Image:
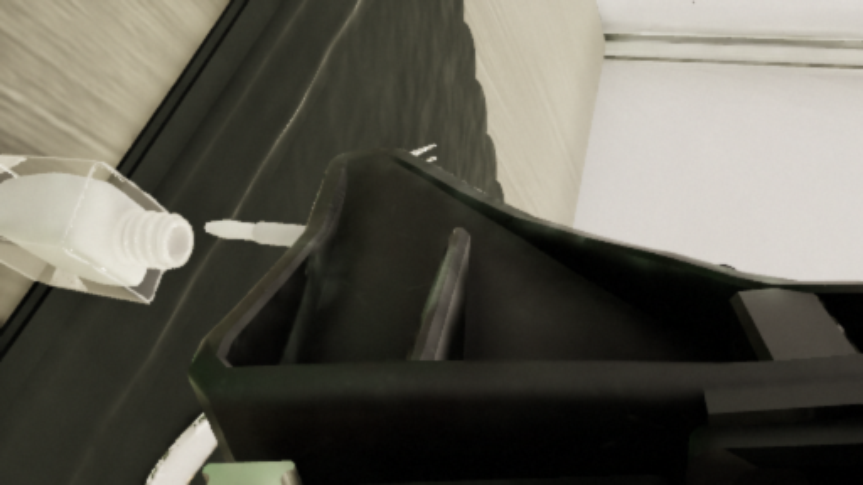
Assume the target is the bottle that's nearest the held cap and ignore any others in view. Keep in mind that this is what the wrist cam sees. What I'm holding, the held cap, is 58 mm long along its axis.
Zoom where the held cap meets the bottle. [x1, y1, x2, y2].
[130, 130, 340, 340]
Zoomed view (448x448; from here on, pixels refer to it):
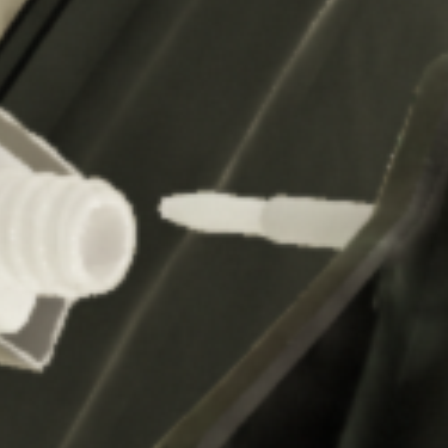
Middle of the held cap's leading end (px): (167, 207)
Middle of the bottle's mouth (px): (105, 241)
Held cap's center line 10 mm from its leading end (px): (256, 216)
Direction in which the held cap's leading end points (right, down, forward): [-0.93, -0.09, 0.35]
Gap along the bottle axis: 5.2 mm
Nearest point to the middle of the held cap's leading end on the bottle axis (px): (150, 247)
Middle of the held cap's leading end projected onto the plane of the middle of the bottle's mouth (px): (122, 202)
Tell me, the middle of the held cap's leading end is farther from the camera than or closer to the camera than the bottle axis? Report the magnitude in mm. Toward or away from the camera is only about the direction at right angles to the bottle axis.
1.9 mm farther
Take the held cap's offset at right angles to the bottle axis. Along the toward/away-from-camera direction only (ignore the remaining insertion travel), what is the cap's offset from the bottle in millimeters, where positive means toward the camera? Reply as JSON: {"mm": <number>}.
{"mm": -1.9}
